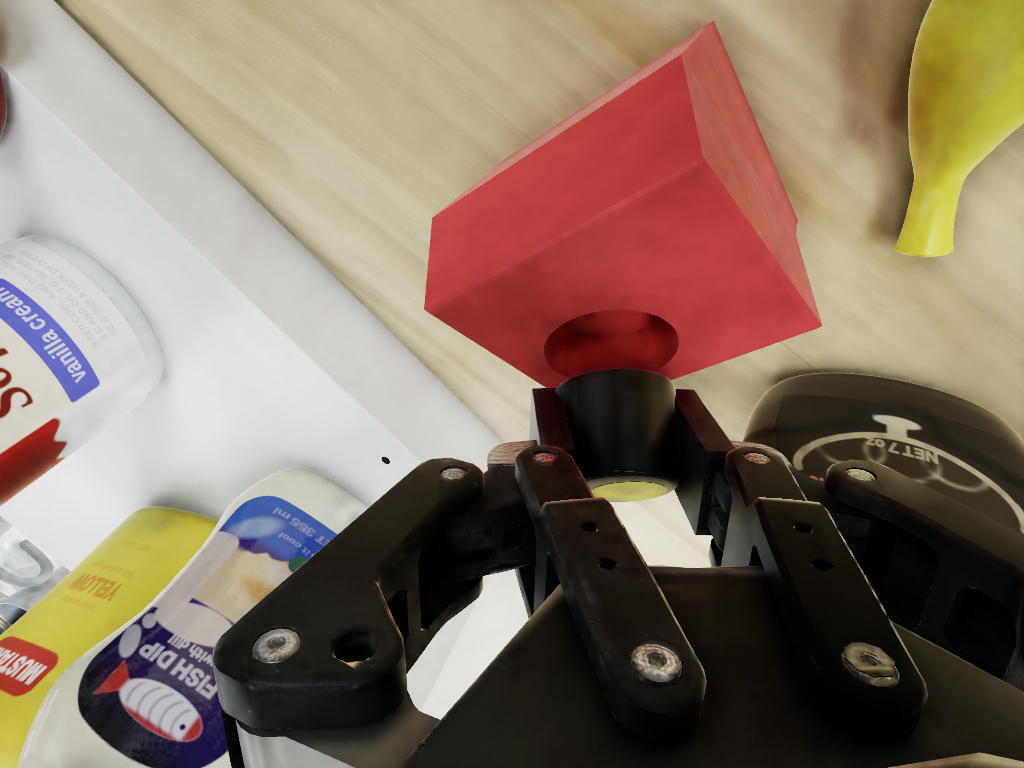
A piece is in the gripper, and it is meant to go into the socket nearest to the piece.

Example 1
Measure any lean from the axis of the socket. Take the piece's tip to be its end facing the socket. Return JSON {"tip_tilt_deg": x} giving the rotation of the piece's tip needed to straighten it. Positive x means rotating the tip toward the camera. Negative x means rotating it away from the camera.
{"tip_tilt_deg": -6}
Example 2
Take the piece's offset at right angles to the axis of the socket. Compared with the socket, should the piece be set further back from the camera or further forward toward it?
Further forward
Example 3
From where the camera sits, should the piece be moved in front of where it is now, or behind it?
in front
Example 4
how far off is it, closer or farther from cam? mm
farther, 8.8 mm
